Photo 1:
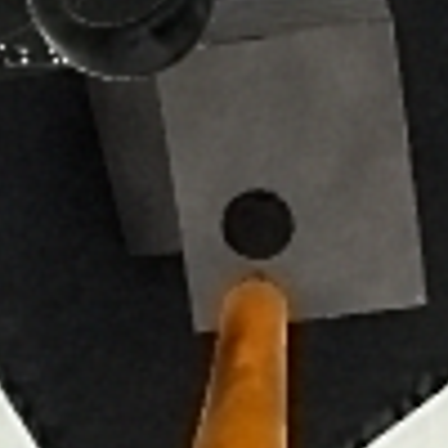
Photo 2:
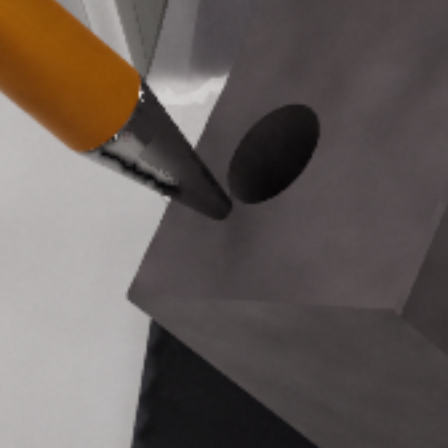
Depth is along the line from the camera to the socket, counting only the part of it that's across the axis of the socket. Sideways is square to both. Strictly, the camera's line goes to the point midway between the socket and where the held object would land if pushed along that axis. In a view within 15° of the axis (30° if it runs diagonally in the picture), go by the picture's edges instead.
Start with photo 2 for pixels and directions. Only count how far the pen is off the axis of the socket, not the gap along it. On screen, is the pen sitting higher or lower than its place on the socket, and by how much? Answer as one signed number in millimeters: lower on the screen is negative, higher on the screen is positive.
-7.5 mm
